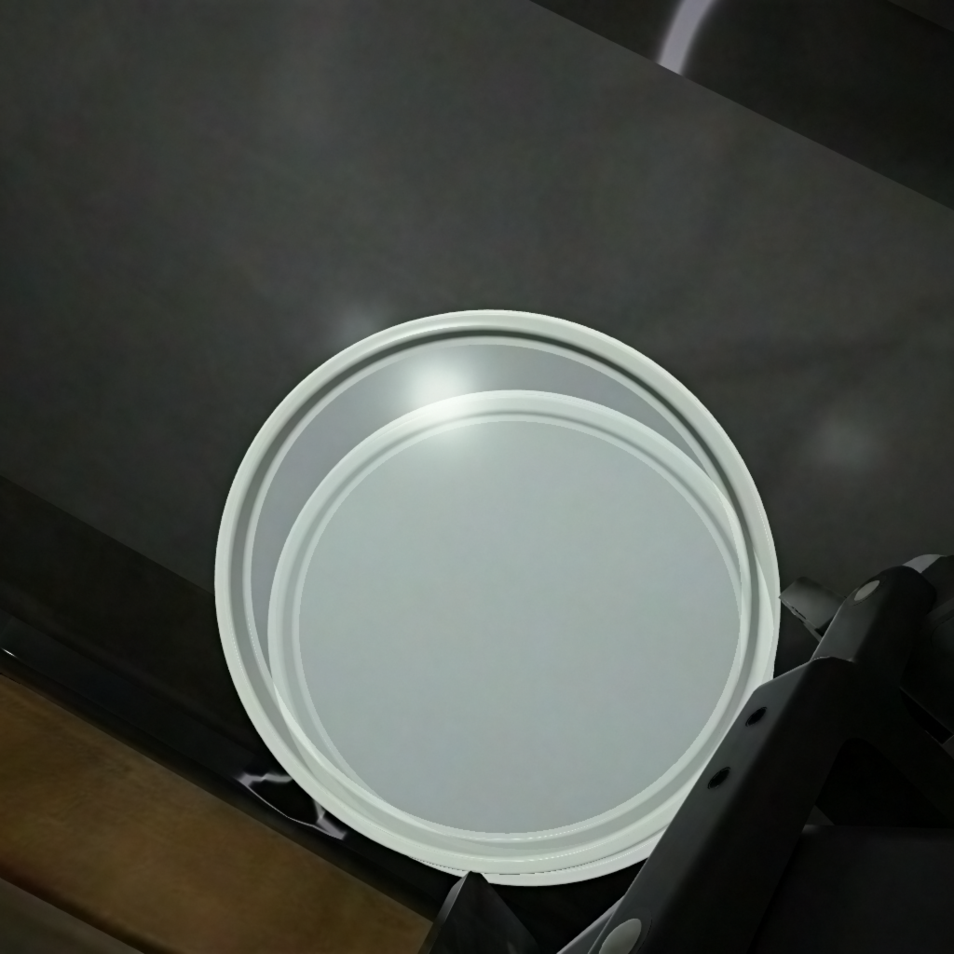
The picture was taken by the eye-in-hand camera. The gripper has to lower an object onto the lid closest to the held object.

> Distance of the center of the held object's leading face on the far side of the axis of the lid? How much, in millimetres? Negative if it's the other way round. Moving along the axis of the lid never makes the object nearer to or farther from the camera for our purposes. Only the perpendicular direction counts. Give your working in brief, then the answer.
Leading end at [482, 591], lid at [510, 650]
Gap along the axis ≈ 8.3 mm
Pushed straight on, it lands at [486, 582]
Its miss has a component of 60.0 px nearer to the camera
Scale that way ≈ 4.18 px/mm
Offset = 60.0 / 4.18 = 14.4 mm
Answer: -14.4
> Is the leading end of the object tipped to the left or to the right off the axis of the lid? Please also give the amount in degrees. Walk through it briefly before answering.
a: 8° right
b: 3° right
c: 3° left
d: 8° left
Leading end at [482, 591]
10 mm back along its center line: [475, 603]
If it were straight, that would be at [477, 605]
The difference has a component of 3.0 px to the left
At about 4.93 px/mm, that's 3.0 / 4.93 = 0.6 mm
Its back end leans asin(0.6 / 10) = 3° that way, so its leading end points to the right
Answer: b
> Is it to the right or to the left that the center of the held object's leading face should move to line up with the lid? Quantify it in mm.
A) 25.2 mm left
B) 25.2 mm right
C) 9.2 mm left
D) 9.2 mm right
D
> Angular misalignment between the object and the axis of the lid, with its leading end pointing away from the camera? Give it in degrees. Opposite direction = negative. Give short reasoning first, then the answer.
If it were straight, the object would be seen about 17° from end-on
It's seen about 17° from end-on
Its back end leans 17 - 17 = 0°
Answer: 0
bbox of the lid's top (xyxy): [265, 393, 775, 888]
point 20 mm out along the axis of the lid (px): [504, 686]
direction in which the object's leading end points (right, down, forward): [0.17, -0.07, 0.98]
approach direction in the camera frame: [0.11, -0.10, 0.99]
